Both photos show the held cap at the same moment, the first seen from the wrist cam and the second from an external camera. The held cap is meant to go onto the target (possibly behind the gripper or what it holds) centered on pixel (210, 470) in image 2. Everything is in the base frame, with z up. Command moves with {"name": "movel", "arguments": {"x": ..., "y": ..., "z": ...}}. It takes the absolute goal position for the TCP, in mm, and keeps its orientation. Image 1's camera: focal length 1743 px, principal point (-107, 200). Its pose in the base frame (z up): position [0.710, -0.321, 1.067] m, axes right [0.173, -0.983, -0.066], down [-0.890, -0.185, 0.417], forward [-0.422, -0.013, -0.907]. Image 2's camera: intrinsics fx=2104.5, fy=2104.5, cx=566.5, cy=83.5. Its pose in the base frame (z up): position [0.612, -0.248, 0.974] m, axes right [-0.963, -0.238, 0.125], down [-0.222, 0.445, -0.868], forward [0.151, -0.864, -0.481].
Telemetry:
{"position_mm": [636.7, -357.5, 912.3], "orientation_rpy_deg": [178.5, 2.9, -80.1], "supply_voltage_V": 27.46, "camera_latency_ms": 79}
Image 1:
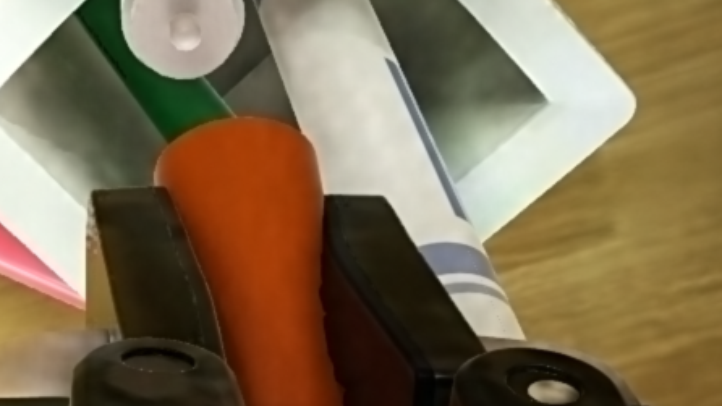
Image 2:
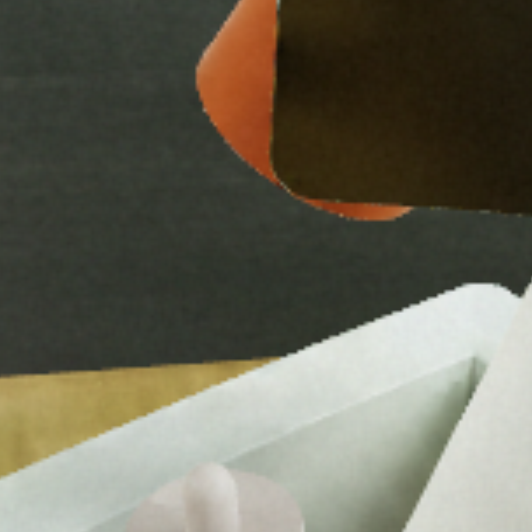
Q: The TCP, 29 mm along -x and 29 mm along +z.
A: {"name": "movel", "arguments": {"x": 607.7, "y": -357.5, "z": 941.3}}
